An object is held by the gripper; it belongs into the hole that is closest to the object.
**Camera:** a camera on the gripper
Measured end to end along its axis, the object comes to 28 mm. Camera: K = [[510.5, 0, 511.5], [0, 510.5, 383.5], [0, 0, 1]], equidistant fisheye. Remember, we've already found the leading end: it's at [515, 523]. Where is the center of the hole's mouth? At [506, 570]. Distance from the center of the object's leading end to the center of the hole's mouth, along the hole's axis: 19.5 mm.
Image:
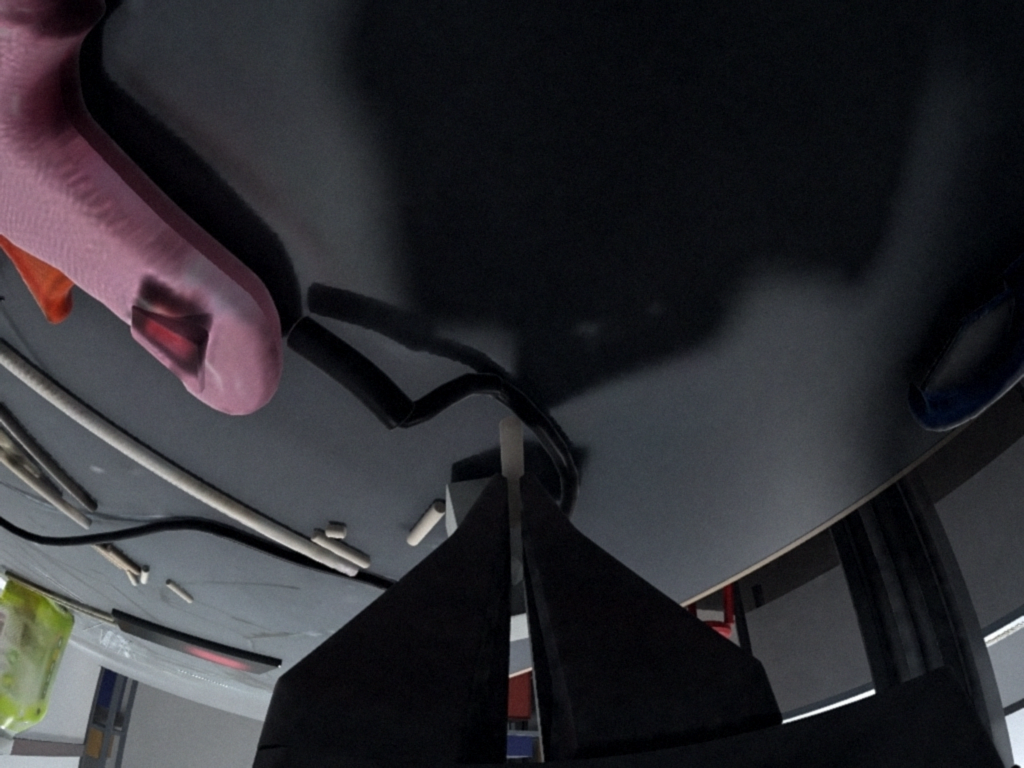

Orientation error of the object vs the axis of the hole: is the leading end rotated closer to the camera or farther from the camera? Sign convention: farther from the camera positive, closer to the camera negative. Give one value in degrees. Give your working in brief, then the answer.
Leading end at [515, 523]
20 mm back along its center line: [512, 453]
If it were straight, that would be at [527, 475]
The difference has a component of 20.6 px farther from the camera
At about 3.95 px/mm, that's 20.6 / 3.95 = 5.2 mm
Its rear end leans asin(5.2 / 20) = 15° that way, so its leading end points closer to the camera
Final answer: -15

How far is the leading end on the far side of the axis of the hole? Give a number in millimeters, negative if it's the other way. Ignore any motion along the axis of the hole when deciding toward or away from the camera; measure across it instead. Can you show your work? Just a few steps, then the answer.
Leading end at [515, 523], hole at [506, 570]
Gap along the axis ≈ 19.5 mm
Pushed straight in, it lands at [506, 558]
Its miss has a component of 12.1 px farther from the camera
Scale that way ≈ 3.41 px/mm
Offset = 12.1 / 3.41 = 3.5 mm
Final answer: 3.5

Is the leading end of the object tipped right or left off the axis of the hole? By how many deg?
12° right

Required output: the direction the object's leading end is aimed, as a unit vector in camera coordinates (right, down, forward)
[0.04, 0.88, 0.47]

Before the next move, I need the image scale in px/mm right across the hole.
3.9

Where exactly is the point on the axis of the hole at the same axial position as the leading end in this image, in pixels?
[515, 537]
